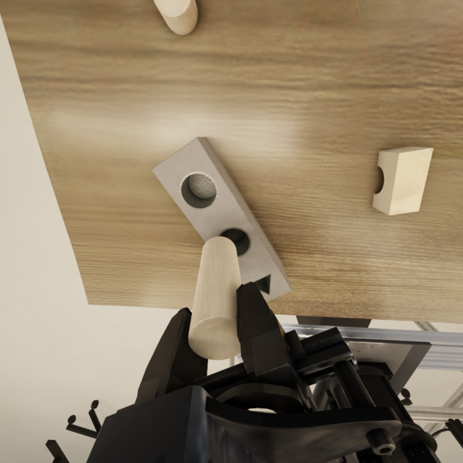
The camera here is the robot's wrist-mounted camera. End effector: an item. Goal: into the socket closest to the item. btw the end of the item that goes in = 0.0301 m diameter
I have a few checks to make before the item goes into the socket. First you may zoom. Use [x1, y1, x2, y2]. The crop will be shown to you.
[140, 180, 320, 360]
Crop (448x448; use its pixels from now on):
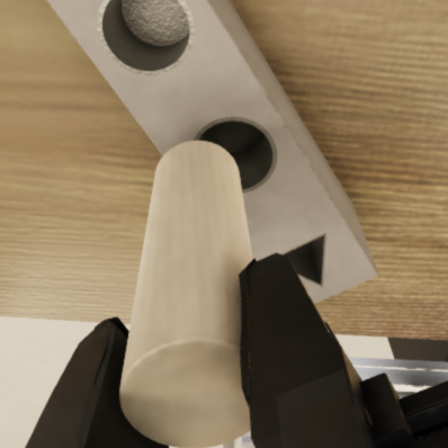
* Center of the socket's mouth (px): (233, 156)
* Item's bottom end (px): (197, 177)
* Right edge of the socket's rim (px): (272, 159)
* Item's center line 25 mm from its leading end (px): (197, 216)
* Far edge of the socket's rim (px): (230, 190)
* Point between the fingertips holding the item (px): (205, 328)
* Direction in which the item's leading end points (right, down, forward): [-0.06, -0.39, 0.92]
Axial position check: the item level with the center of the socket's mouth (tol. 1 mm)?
No
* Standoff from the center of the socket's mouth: 20 mm
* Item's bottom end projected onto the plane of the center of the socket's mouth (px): (200, 152)
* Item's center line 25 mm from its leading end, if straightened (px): (191, 218)
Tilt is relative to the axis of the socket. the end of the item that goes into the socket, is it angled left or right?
left
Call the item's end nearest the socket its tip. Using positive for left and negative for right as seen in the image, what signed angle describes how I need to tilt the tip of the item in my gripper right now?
-4°
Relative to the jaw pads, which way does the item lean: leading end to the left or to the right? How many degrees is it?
Left, 2°
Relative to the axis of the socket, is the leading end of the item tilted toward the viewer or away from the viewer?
Away
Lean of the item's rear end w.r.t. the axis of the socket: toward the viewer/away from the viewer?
Toward
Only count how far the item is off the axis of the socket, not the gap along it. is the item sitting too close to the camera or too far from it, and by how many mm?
too close to the camera, 1 mm
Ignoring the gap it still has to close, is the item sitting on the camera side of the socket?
Yes
